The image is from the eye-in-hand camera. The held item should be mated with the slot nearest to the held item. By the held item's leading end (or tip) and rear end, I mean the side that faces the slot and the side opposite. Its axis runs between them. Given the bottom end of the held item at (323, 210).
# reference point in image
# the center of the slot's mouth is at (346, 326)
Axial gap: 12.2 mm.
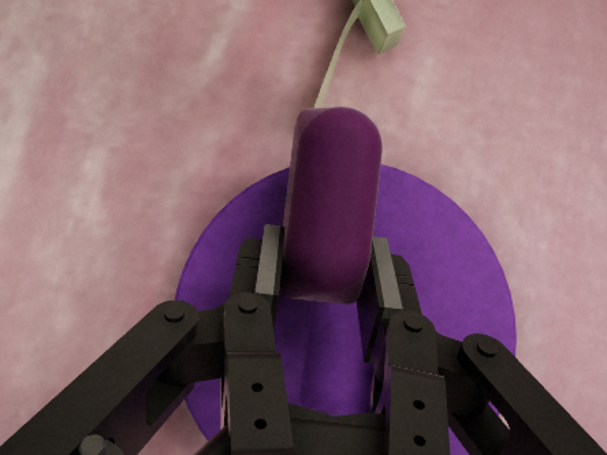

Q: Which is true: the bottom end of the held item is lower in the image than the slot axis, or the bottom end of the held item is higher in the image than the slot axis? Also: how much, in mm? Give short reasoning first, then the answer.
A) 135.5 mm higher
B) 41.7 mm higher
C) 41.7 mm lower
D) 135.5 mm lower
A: Leading end at (323, 210), slot at (346, 326)
Gap along the axis ≈ 12.2 mm
Pushed straight in, it lands at (319, 216)
Its miss has a component of 110.6 px up in the image
Scale that way ≈ 2.65 px/mm
Offset = 110.6 / 2.65 = 41.7 mm
So: B
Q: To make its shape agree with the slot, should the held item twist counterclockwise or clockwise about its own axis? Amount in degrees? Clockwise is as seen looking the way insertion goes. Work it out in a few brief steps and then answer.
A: Across its leading end, its midline runs from (285, 205) to (360, 214)
Matched to the slot, that would run from (285, 205) to (360, 215)
So it's rolled about 1° counterclockwise
So: Clockwise, 1°
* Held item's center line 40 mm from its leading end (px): (337, 195)
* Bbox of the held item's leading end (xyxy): [274, 119, 369, 303]
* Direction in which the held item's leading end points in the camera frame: [-0.03, 0.08, 1.00]
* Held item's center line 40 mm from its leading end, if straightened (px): (339, 185)
